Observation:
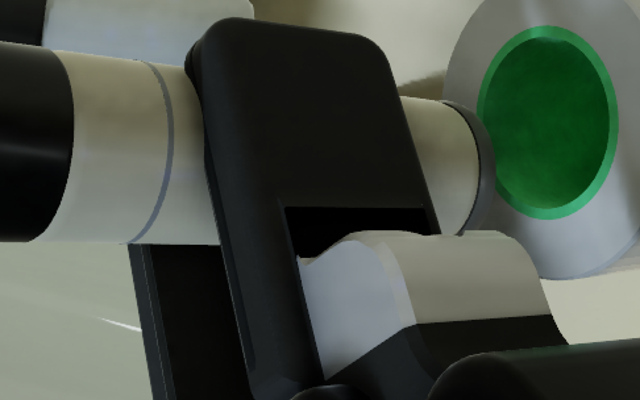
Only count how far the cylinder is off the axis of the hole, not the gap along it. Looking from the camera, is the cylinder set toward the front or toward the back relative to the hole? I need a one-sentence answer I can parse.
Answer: It is set toward the back.
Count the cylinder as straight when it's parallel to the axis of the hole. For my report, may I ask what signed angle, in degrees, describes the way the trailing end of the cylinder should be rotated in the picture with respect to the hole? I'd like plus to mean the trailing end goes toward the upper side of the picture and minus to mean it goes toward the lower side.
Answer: -5°
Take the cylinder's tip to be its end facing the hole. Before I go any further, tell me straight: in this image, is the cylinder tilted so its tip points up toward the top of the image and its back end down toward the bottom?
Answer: No
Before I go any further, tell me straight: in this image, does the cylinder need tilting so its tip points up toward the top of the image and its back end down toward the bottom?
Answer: Yes
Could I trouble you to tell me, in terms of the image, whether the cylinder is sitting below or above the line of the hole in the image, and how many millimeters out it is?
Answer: Below, 6.3 mm
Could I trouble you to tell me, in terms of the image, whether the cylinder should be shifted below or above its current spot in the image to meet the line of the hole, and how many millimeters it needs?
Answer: Above, 6.3 mm
